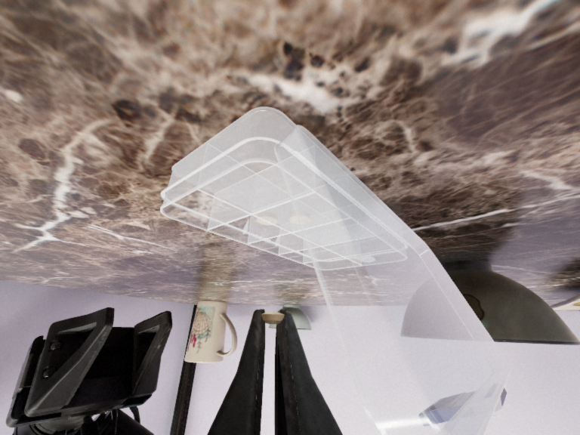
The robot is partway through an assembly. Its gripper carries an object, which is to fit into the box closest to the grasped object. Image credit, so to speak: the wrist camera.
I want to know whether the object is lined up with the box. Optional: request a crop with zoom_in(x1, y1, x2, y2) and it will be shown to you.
zoom_in(180, 210, 320, 350)
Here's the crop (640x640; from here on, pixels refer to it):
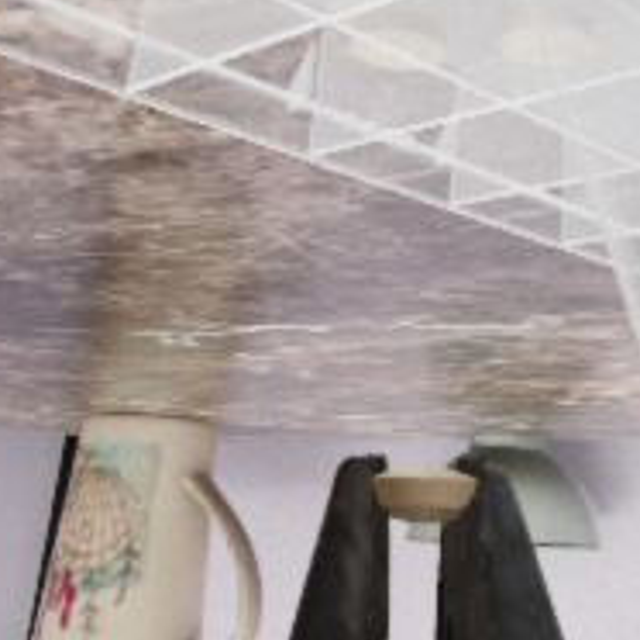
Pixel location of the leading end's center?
(425, 465)
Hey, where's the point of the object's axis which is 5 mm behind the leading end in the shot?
(422, 515)
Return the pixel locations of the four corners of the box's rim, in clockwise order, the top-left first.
(312, 156), (508, 107), (638, 167), (449, 204)
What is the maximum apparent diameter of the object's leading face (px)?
110
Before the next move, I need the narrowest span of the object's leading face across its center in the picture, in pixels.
7
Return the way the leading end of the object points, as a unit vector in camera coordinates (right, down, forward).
[0.02, -0.92, 0.40]
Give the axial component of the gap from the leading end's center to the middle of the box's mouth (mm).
33.5
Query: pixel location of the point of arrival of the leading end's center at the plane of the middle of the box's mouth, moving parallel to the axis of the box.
(443, 166)
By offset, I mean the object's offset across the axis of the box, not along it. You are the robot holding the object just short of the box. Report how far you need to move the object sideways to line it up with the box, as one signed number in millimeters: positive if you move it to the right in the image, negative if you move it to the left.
+3.7 mm
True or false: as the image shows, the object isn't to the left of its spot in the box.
False
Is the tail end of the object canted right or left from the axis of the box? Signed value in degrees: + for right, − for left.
+1
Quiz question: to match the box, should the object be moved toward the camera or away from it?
Toward it
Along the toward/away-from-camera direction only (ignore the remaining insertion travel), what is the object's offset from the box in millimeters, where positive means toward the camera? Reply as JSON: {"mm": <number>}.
{"mm": -2.3}
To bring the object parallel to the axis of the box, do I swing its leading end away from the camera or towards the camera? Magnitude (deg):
0°
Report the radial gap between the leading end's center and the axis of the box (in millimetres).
4.4
